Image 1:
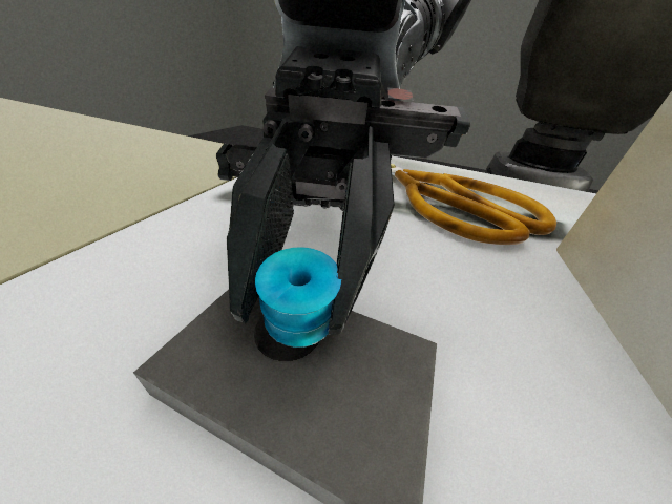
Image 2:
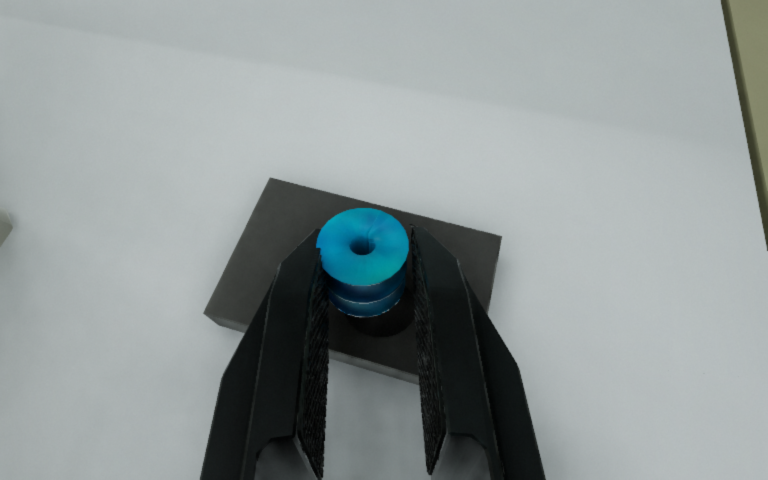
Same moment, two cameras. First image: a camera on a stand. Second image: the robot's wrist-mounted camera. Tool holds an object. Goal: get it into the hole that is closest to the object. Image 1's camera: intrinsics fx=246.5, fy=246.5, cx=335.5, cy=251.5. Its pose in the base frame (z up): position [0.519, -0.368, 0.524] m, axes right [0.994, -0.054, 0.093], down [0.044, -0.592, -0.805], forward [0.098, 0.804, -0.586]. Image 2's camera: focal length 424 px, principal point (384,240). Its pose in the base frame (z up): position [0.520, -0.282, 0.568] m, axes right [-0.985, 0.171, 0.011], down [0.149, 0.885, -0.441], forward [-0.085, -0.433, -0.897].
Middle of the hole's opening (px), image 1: (288,329)
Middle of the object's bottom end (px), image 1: (300,312)
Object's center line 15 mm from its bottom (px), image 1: (299,279)
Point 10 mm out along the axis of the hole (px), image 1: (288,308)
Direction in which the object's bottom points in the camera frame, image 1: [-0.08, 0.71, 0.70]
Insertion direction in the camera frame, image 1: [-0.09, 0.81, 0.59]
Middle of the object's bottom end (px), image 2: (364,279)
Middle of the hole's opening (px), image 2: (380,298)
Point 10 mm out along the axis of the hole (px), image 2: (380,286)
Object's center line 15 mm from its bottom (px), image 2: (362,247)
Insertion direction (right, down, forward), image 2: [-0.01, 0.44, 0.90]
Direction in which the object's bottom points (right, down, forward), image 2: [0.00, 0.57, 0.82]
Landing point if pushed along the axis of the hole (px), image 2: (366,293)
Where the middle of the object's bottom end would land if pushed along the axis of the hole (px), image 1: (300,335)
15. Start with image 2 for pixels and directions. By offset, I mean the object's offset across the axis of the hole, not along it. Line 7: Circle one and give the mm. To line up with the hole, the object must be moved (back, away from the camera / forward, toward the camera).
Forward, toward the camera, 1.6 mm
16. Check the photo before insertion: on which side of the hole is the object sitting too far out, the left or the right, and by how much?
The left, 3.9 mm
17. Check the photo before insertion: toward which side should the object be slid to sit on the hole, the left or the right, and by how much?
The right, 3.9 mm
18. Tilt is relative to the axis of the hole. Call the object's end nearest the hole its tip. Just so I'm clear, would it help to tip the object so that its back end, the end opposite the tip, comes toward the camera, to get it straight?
Yes
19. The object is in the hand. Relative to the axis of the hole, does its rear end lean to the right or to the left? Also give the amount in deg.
0°
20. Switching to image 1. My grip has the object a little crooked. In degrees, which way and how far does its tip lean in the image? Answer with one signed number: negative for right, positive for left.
-2°
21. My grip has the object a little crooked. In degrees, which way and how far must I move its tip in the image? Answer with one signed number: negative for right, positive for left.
2°
